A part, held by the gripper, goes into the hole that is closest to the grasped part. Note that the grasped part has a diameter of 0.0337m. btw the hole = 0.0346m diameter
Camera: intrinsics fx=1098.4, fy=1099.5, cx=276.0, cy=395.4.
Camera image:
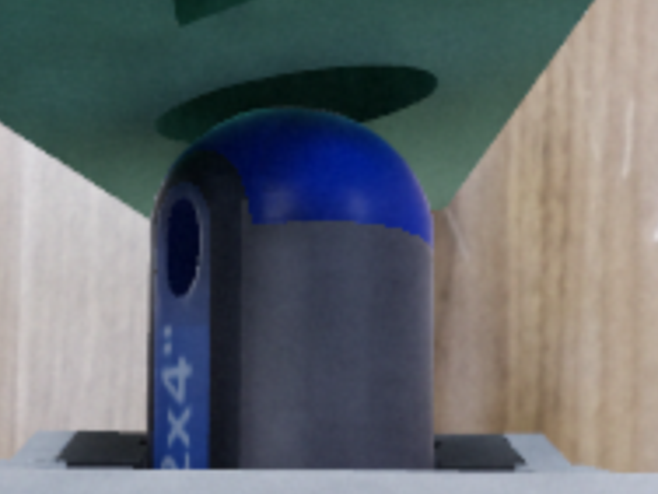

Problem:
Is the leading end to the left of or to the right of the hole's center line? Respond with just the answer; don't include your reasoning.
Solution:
left

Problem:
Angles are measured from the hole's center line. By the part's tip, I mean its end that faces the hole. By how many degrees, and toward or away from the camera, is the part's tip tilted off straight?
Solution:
8 degrees, away from the camera.

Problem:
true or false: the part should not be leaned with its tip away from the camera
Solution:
true
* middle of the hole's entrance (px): (296, 108)
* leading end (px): (292, 121)
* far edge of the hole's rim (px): (299, 136)
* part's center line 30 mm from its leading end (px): (290, 368)
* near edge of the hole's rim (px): (291, 72)
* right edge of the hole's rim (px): (439, 85)
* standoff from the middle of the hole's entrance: 2 mm
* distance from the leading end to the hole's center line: 1 mm
